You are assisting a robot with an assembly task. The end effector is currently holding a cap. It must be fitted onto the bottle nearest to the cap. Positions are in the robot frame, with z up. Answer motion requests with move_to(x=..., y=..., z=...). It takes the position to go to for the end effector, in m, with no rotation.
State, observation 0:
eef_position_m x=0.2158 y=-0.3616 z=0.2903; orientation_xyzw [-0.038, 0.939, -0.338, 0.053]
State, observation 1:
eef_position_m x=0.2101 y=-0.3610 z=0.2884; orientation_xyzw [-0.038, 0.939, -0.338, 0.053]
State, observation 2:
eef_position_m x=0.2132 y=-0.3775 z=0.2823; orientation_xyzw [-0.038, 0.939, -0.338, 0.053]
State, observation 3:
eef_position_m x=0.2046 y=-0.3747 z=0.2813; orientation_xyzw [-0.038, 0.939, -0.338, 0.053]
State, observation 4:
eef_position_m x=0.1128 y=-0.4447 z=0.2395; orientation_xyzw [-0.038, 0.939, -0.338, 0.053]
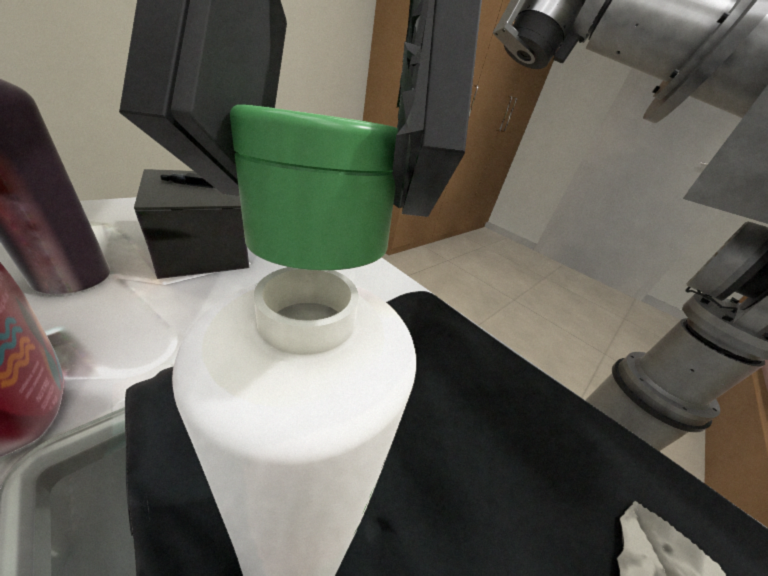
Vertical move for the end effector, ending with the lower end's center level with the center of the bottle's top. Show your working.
Now at x=0.1128 y=-0.4447 z=0.2395
Move by x=0.0000 y=0.0000 z=-0.0142
x: 0.1128 + 0.0000 = 0.1128
y: -0.4447 + 0.0000 = -0.4447
z: 0.2395 - 0.0142 = 0.2253
Final answer: move_to(x=0.1128, y=-0.4447, z=0.2253)
